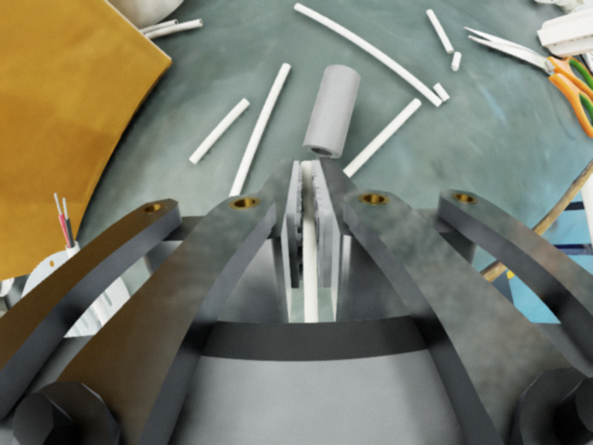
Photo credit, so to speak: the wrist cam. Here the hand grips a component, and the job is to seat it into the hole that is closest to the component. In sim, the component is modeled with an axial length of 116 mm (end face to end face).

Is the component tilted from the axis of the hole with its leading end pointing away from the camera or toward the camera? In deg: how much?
Away, 10°

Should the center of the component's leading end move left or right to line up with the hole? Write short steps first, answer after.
Leading end at (306, 162), hole at (321, 151)
Gap along the axis ≈ 6.9 mm
Pushed straight in, it lands at (310, 147)
Its miss has a component of 11.5 px left
Scale that way ≈ 2.3 px/mm
Offset = 11.5 / 2.3 = 5.0 mm
Final answer: Right
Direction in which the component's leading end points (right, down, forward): [-0.03, -0.99, 0.11]
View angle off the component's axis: 70°
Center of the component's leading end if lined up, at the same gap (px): (317, 166)
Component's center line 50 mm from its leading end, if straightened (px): (275, 274)
